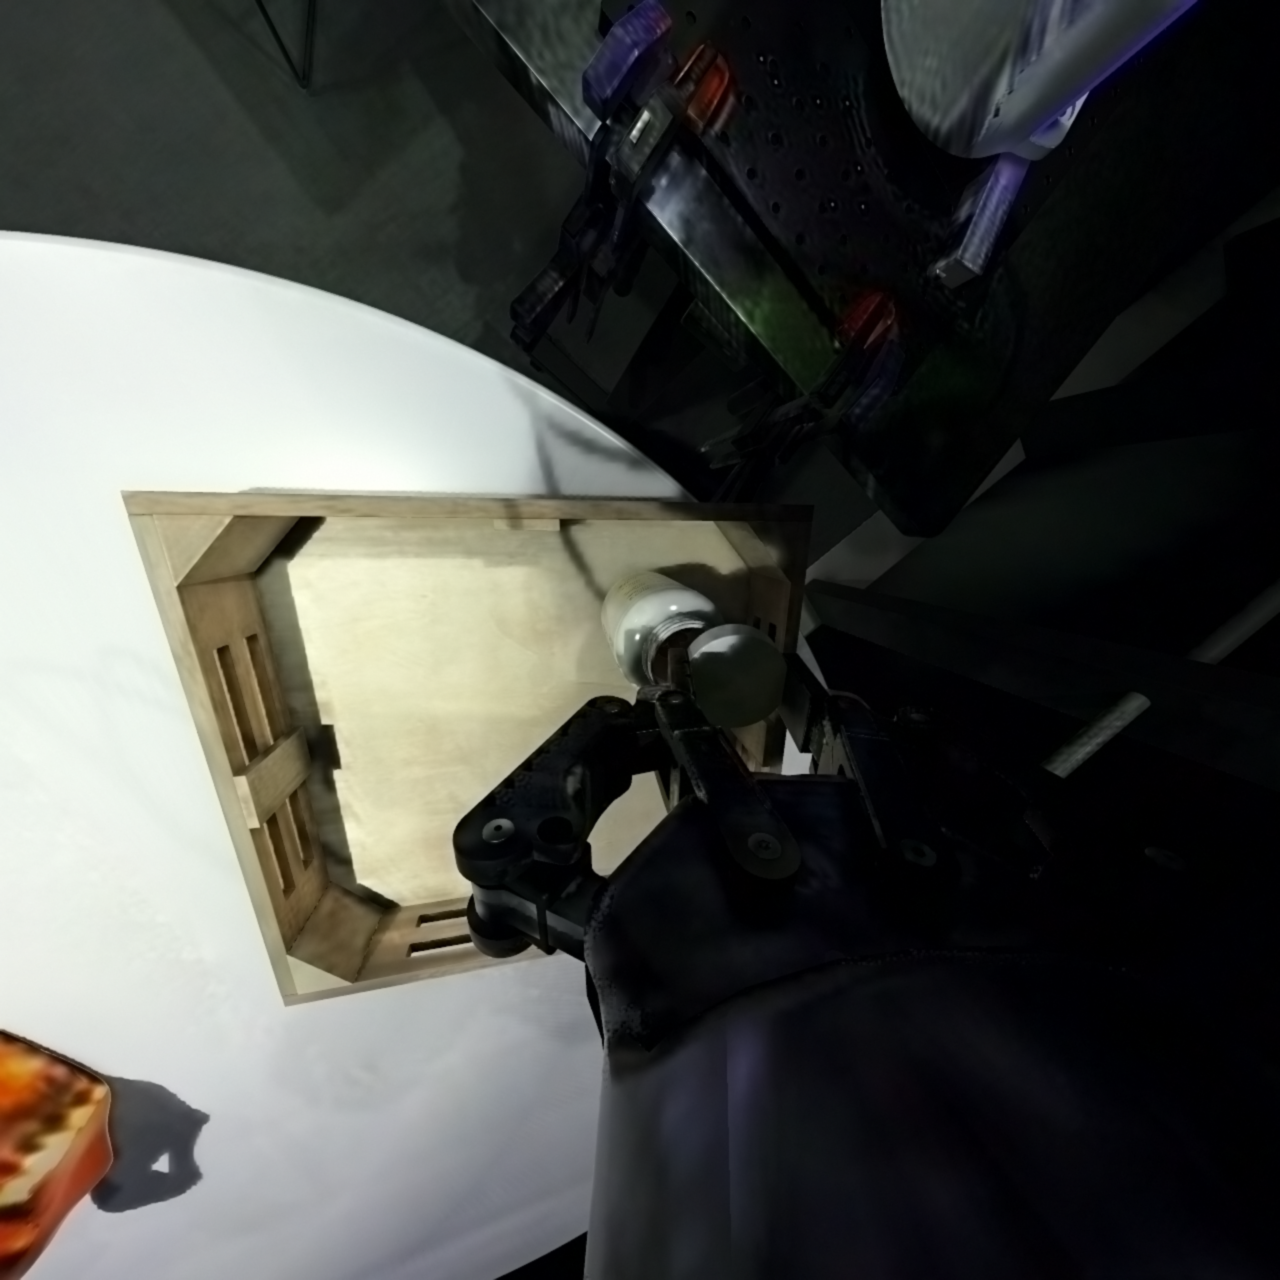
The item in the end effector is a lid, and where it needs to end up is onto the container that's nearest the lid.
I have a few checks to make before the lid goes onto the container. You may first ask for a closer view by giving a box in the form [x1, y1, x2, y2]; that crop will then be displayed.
[590, 530, 820, 760]
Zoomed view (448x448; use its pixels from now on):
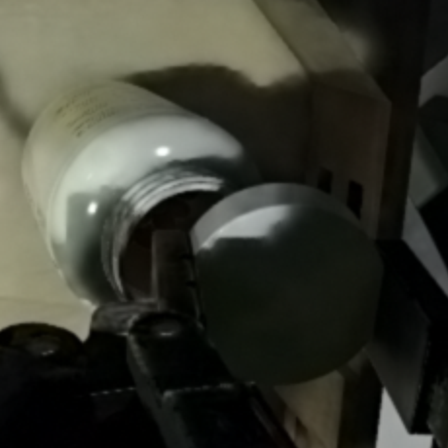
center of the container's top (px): [193, 258]
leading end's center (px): [273, 274]
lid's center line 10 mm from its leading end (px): [282, 296]
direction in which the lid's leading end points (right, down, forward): [0.03, -0.37, 0.93]
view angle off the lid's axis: 28°
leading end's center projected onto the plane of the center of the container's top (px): [246, 250]
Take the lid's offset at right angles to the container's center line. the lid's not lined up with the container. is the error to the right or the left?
to the right
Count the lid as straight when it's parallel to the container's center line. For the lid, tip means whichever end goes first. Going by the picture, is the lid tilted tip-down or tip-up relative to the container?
tip-up
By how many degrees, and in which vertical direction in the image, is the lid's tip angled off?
5° up
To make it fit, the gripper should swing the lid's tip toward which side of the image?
Left
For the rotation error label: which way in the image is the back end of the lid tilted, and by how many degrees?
Left, 13°
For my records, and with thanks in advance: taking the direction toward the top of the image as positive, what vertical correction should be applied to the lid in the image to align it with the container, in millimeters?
-1.0 mm
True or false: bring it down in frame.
True
